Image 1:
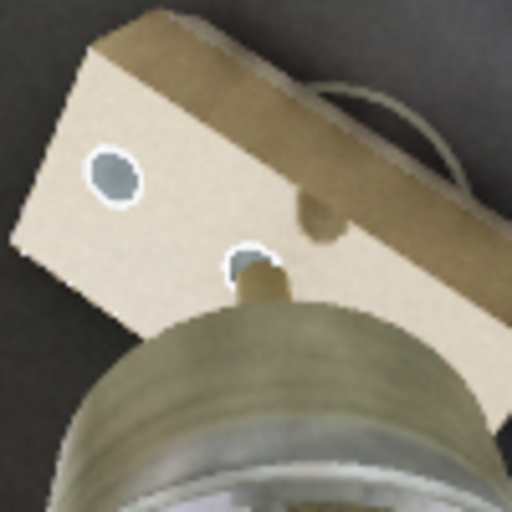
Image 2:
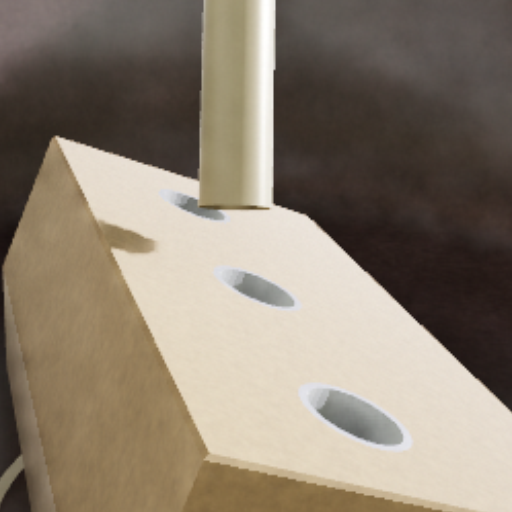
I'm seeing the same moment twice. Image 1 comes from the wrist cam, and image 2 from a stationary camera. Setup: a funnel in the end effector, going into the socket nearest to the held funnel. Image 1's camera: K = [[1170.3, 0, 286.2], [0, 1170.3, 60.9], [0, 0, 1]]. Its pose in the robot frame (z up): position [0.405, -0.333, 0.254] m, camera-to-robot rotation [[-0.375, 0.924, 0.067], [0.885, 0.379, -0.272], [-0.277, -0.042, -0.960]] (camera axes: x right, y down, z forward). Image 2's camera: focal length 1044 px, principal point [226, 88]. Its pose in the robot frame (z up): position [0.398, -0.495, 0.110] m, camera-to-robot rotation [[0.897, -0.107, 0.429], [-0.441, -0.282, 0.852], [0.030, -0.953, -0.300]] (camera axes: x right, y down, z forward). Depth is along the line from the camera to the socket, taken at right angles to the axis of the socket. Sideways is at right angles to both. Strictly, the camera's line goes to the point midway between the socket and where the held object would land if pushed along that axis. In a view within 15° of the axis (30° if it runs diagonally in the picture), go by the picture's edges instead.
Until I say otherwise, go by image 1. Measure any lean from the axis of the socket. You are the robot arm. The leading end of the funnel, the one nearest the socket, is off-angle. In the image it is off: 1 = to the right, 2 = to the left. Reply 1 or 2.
2

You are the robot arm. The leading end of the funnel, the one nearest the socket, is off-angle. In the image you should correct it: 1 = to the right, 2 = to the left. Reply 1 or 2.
1

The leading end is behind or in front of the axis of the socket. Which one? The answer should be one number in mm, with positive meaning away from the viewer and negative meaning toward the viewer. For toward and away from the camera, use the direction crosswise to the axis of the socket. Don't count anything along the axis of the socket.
-6.5

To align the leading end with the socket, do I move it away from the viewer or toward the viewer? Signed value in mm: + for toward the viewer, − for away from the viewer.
-6.5

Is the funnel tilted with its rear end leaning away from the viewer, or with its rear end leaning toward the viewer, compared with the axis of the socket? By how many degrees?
toward, 18°
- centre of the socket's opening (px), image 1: [254, 274]
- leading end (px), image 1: [262, 285]
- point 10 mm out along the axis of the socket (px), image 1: [231, 300]
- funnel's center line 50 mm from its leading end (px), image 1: [276, 463]
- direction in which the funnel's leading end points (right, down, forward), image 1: [-0.06, -0.31, 0.95]
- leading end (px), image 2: [235, 207]
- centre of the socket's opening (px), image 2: [257, 287]
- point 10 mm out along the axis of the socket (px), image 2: [285, 220]
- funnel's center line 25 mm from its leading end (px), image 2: [238, 28]
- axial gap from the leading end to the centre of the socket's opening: 8.9 mm
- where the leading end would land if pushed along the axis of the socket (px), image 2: [210, 266]
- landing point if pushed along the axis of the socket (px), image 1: [282, 262]
